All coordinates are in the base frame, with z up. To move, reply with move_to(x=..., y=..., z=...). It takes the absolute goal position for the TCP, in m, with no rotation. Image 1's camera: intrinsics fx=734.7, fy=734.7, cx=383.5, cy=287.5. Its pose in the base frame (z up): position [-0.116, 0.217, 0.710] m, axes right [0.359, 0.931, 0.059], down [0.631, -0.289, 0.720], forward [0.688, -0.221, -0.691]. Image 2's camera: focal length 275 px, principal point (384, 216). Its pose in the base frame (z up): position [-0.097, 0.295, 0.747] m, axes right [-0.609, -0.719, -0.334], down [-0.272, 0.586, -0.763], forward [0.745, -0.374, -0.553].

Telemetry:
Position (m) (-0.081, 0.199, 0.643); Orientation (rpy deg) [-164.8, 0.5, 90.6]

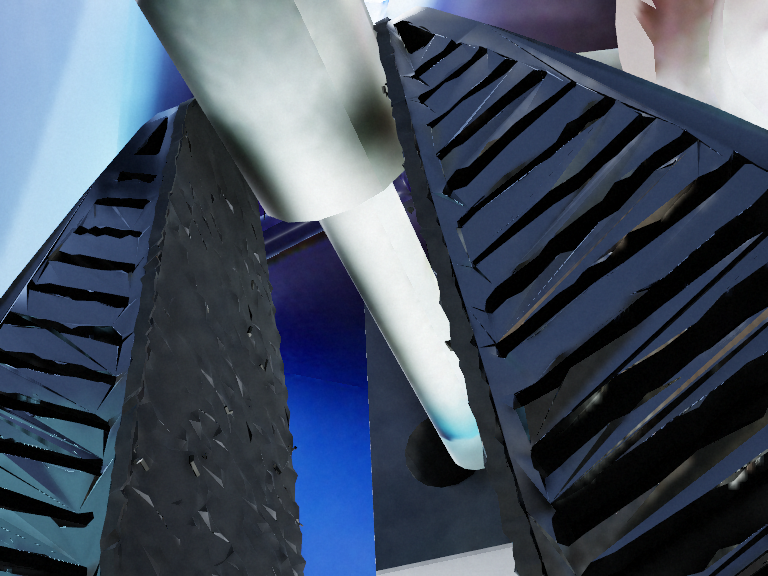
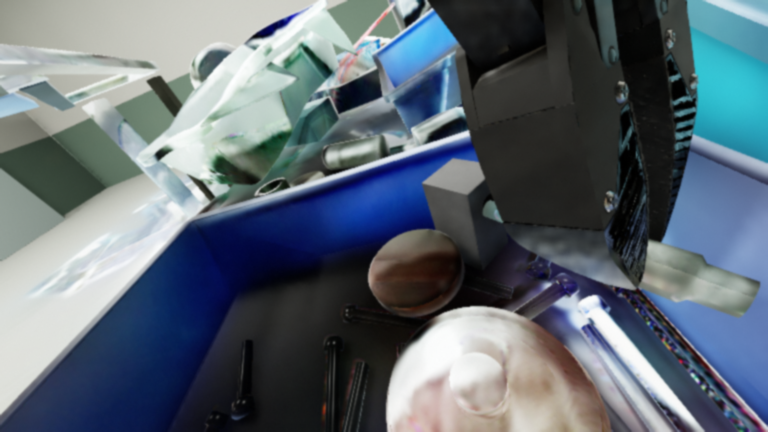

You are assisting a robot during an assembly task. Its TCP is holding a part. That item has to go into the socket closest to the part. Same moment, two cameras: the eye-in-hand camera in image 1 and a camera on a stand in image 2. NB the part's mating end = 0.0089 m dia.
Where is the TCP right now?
(-0.081, 0.199, 0.643)
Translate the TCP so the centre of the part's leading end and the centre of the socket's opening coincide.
move_to(x=-0.078, y=0.193, z=0.641)
